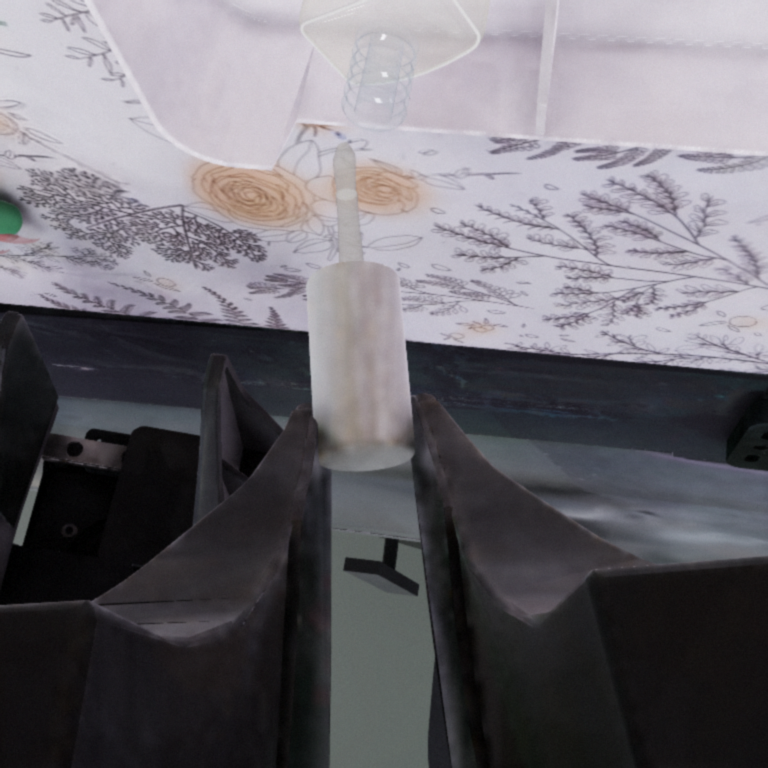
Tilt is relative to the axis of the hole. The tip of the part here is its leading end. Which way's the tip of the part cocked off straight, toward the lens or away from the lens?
Away

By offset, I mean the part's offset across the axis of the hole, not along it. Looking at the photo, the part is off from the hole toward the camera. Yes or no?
No

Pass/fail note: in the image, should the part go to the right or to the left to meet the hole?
To the right

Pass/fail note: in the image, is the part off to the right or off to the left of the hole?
Off to the left

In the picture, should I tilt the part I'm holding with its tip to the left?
No

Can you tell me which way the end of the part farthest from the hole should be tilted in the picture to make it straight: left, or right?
Left

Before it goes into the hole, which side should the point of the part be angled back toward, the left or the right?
It should be angled back toward the right.
